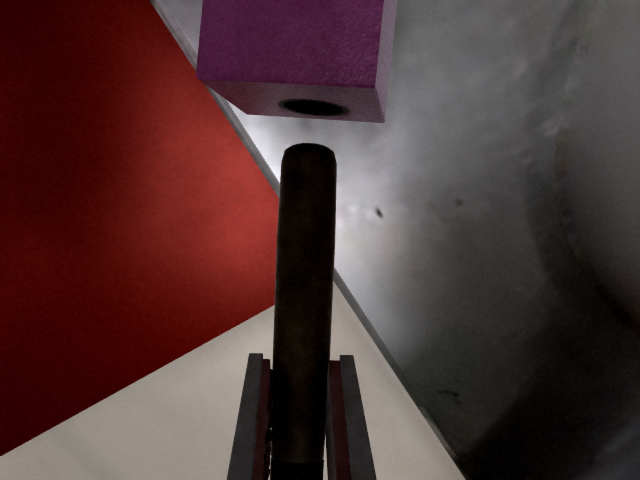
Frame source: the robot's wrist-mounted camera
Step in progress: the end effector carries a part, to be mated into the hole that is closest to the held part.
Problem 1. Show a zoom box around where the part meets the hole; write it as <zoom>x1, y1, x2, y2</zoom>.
<zoom>140, 90, 450, 400</zoom>
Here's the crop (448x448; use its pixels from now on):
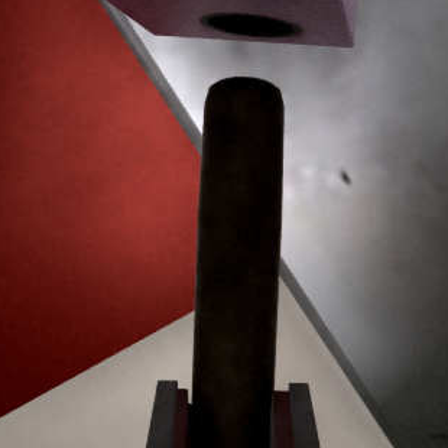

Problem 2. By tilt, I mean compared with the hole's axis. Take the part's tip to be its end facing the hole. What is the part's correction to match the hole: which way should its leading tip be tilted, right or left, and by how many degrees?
Right, 3 degrees

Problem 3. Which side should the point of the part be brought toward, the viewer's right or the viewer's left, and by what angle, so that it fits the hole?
The viewer's right, 3°

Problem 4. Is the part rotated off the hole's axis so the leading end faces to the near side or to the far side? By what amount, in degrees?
11 deg to the far side

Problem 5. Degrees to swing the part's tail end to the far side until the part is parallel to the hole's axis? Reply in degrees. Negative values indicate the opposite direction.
11

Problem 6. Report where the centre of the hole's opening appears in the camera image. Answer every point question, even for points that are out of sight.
[251, 26]

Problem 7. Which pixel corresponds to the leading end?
[245, 86]

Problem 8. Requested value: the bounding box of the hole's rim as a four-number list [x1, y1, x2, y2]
[207, 15, 294, 36]

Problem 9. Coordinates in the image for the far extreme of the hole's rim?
[250, 35]

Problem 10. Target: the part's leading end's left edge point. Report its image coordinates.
[207, 85]

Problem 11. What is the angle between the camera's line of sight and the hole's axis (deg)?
78

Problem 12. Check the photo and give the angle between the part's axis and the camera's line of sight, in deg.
71

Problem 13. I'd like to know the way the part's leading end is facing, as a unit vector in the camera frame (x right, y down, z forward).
[0.03, -0.98, 0.17]

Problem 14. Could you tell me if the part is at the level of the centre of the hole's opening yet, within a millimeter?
No

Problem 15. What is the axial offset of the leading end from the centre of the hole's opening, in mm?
11.4

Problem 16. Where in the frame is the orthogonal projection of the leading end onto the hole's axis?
[245, 84]

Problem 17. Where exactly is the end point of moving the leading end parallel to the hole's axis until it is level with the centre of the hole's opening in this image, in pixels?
[250, 29]
